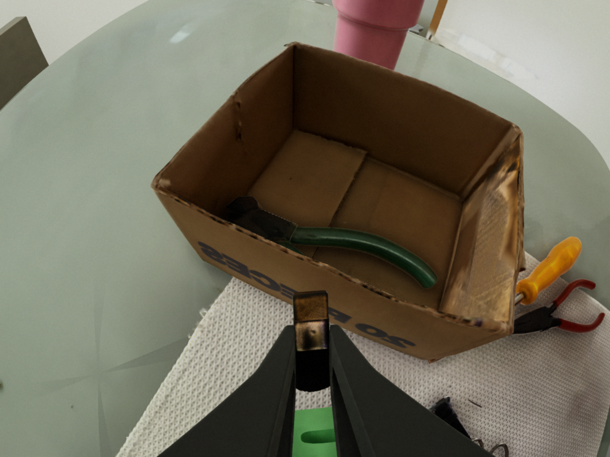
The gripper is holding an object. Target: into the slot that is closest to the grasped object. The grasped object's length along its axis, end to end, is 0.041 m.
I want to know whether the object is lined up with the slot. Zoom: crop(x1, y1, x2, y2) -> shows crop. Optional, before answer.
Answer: crop(220, 207, 470, 457)
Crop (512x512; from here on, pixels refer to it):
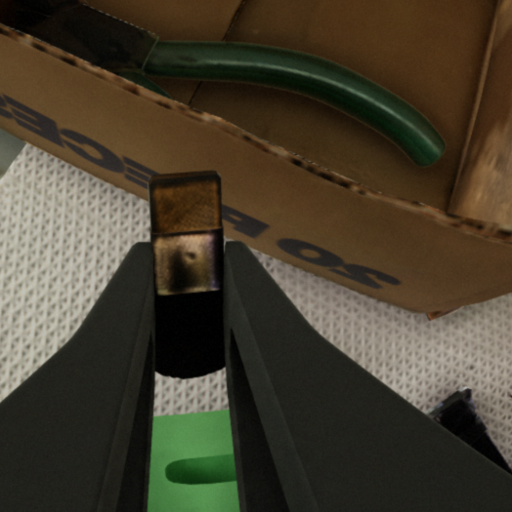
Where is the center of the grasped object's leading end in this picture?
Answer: [192, 372]
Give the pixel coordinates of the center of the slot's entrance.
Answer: [220, 468]
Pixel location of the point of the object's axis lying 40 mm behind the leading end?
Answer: [184, 179]
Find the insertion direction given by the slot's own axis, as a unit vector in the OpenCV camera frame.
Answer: [0.02, 0.99, 0.13]
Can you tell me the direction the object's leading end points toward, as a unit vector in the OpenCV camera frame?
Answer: [0.04, 0.99, 0.14]
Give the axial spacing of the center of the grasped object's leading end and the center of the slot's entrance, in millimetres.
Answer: 25.8 mm
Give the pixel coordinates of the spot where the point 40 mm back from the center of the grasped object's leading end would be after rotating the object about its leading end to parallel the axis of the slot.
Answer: [190, 178]
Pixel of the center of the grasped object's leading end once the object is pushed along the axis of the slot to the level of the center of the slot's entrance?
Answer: [192, 464]
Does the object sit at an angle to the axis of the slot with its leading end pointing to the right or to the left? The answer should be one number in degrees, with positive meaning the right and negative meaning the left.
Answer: 1
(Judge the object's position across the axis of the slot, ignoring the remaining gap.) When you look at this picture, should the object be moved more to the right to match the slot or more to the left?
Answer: right
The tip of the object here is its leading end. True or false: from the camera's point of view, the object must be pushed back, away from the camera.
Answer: False
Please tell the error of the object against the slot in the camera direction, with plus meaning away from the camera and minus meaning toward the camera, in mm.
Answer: +1.4 mm
